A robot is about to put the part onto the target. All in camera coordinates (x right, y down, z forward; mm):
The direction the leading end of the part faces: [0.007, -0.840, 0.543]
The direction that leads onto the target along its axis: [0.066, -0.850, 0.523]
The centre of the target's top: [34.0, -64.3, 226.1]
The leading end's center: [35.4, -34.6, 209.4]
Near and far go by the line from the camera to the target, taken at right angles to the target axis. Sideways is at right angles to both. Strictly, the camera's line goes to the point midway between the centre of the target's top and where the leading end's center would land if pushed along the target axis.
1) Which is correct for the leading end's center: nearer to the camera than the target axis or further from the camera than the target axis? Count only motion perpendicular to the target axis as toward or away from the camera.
further

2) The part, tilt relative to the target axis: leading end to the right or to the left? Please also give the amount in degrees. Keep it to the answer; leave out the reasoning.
left, 4°

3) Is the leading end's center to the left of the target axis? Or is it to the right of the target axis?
right

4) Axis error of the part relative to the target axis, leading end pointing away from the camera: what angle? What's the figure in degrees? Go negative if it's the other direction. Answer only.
1
